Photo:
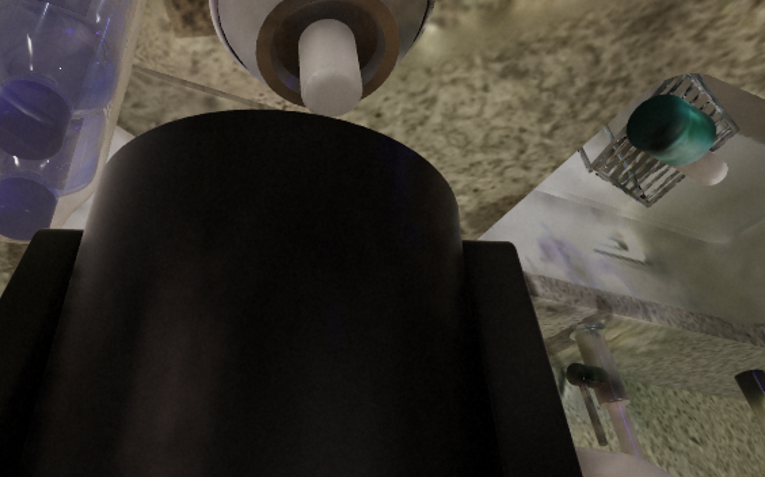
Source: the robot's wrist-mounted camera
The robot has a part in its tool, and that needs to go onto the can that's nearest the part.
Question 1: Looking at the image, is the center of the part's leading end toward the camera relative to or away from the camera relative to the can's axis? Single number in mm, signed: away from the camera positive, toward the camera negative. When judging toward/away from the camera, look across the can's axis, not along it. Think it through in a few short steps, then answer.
Leading end at (277, 230), can at (332, 96)
Gap along the axis ≈ 36.1 mm
Pushed straight on, it lands at (275, 76)
Its miss has a component of 24.5 px toward the camera
Scale that way ≈ 4.3 px/mm
Offset = 24.5 / 4.3 = 5.7 mm
Final answer: -5.7
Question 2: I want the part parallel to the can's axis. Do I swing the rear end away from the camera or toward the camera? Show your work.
If it were straight, the part would be seen about 52° from end-on
It's seen about 60° from end-on
Its rear end leans 60 - 52 = 8° away from the camera, so its leading end points toward the camera
Final answer: Toward
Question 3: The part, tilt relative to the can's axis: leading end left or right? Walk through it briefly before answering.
Leading end at (277, 230)
30 mm back along its center line: (259, 443)
If it were straight, that would be at (279, 436)
The difference has a component of 23.3 px left
At about 8.44 px/mm, that's 23.3 / 8.44 = 2.8 mm
Its rear end leans asin(2.8 / 30) = 5° that way, so its leading end points right
Final answer: Right
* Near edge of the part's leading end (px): (253, 107)
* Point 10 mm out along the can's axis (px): (335, 132)
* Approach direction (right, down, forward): [-0.02, -0.81, 0.59]
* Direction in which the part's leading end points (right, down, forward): [0.06, -0.87, 0.48]
